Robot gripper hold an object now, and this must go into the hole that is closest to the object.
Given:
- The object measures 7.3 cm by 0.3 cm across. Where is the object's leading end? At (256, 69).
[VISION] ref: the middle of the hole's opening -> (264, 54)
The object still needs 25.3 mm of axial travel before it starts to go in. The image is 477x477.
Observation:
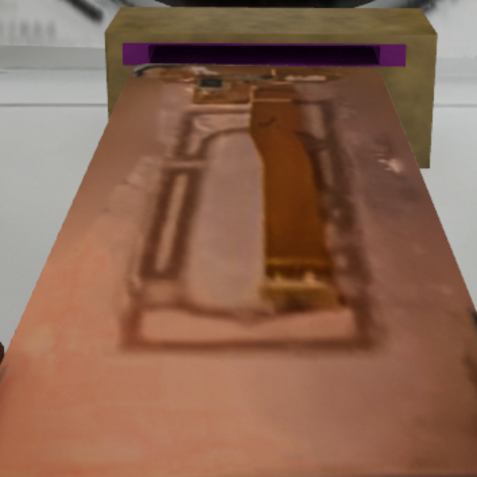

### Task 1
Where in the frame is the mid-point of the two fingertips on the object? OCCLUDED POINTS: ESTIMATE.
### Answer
(250, 353)

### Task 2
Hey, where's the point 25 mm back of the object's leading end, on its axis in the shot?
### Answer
(256, 103)

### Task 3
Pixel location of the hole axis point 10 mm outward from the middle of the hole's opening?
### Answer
(264, 65)

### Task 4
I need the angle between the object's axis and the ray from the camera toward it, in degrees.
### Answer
21

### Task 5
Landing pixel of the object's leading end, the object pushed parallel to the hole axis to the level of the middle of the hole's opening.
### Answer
(257, 42)

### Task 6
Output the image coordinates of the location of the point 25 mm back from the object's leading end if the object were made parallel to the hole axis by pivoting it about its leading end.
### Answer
(255, 103)

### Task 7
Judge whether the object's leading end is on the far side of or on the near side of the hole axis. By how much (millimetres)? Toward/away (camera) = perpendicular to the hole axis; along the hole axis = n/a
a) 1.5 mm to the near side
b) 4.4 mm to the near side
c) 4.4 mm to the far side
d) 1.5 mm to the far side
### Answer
b

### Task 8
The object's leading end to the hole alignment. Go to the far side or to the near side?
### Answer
far side

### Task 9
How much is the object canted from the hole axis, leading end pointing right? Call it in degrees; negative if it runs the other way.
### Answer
0

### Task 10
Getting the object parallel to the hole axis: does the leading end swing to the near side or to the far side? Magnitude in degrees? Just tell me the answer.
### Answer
0°

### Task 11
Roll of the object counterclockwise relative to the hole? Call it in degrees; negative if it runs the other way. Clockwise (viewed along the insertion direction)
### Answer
-1
